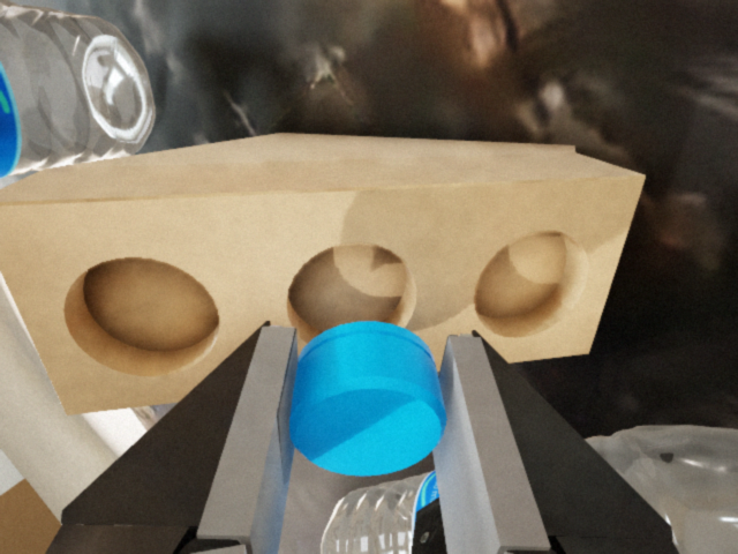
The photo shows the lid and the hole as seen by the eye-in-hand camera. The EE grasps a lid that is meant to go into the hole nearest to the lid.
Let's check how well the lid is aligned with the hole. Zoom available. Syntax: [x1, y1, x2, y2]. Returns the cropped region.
[200, 170, 550, 520]
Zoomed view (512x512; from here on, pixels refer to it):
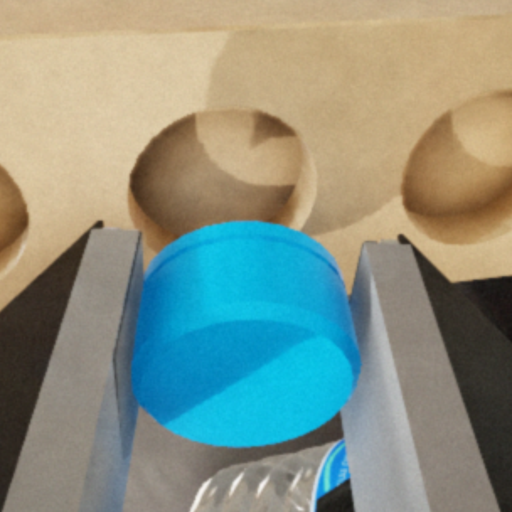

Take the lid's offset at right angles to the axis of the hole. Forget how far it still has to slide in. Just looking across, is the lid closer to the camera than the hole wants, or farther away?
farther away

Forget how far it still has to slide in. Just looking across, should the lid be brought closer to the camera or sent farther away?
closer

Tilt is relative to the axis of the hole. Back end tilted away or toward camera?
away

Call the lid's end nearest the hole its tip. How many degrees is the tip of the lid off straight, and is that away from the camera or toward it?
6°, toward the camera

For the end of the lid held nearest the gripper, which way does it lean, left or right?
left

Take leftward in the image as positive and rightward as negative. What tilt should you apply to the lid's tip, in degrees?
9°

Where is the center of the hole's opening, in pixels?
(224, 195)

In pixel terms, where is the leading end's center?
(242, 295)

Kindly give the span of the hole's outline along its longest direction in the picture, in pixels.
192 px

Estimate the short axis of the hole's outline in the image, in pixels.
162 px

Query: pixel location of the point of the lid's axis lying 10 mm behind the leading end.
(245, 352)

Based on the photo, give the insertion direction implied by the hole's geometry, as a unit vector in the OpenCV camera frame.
[-0.18, -0.46, 0.87]

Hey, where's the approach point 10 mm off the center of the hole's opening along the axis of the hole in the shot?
(234, 230)

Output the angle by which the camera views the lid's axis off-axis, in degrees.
48°

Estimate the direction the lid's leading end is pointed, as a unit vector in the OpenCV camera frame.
[-0.05, -0.58, 0.82]

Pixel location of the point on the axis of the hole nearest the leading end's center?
(239, 246)

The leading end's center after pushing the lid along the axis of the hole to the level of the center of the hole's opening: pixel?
(228, 240)
